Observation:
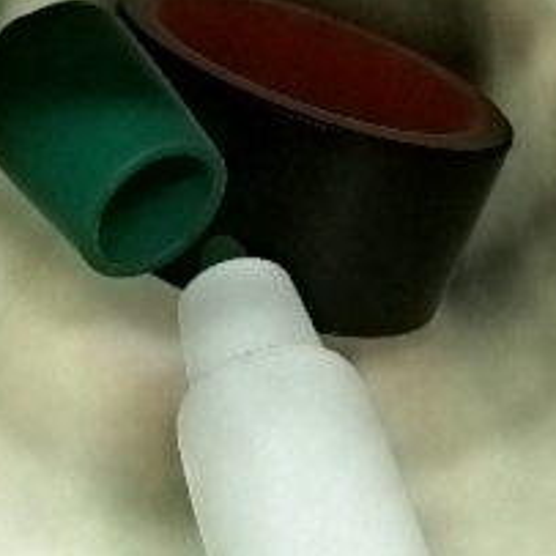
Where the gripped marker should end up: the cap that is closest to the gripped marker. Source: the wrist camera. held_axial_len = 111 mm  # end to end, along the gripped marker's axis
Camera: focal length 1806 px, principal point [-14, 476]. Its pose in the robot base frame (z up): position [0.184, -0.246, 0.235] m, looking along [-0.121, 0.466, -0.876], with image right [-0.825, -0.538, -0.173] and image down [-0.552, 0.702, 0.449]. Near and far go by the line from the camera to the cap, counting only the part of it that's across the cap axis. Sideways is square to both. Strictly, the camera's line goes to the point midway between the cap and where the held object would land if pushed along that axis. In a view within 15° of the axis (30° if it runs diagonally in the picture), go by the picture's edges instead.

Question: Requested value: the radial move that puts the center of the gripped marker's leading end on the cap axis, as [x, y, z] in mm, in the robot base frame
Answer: [4.7, 0.3, 4.3]

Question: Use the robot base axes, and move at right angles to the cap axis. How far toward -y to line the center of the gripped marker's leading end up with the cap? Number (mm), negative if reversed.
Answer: -0.3

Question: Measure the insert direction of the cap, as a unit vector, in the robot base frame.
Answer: [0.68, 0.00, -0.73]

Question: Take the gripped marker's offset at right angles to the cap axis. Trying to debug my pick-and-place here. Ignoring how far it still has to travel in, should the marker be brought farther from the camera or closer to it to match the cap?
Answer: Closer

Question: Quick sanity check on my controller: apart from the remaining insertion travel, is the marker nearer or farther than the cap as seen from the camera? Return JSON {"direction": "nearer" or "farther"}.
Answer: {"direction": "farther"}

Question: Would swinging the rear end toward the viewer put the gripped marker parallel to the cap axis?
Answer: no

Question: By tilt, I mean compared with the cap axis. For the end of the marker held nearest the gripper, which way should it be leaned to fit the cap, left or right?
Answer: right

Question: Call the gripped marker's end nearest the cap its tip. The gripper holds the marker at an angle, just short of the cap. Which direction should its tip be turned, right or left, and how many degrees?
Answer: Left, 15 degrees

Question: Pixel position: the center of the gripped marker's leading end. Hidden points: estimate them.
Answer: [218, 245]

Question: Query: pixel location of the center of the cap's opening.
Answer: [156, 212]

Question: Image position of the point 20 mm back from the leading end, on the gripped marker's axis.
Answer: [266, 399]

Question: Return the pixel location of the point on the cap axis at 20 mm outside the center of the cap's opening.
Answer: [264, 352]

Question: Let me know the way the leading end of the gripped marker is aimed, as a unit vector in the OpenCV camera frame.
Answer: [-0.14, -0.77, 0.62]

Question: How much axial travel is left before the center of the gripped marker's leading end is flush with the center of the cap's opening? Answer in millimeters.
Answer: 3.4 mm

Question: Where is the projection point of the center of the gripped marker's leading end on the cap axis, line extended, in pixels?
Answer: [174, 235]

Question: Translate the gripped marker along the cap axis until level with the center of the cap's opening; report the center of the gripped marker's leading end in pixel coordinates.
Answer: [200, 223]
